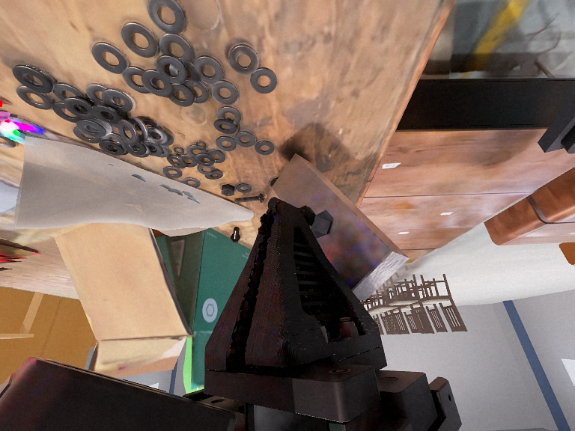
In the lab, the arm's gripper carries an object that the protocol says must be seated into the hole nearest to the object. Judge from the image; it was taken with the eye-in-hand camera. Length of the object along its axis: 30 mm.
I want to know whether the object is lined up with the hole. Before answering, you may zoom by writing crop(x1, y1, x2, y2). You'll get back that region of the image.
crop(240, 170, 350, 280)
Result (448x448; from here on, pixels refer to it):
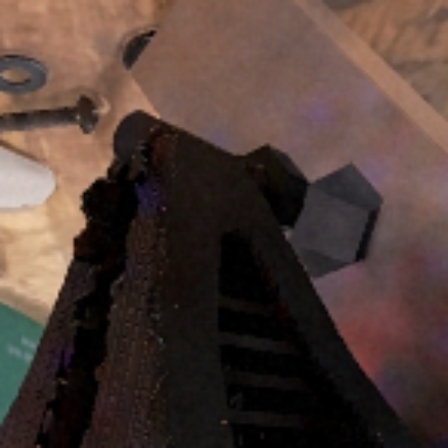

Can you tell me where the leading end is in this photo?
[274, 200]

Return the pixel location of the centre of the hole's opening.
[333, 220]

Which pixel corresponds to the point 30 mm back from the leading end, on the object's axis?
[128, 135]

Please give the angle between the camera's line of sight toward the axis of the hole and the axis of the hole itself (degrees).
43°

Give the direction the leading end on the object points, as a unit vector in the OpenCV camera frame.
[0.71, 0.31, 0.63]

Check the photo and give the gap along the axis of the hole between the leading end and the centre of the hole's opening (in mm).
16 mm

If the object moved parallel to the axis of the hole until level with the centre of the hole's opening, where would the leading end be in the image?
[341, 226]

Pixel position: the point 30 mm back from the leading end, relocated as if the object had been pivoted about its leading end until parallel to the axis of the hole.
[125, 142]

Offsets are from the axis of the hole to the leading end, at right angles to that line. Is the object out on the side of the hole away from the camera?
No

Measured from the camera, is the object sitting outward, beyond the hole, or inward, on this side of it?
Inward

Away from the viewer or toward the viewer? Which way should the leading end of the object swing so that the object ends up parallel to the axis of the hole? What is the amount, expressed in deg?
0°

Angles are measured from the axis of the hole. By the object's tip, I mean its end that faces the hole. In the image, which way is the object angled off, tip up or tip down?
Tip down

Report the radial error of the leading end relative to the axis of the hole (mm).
2 mm
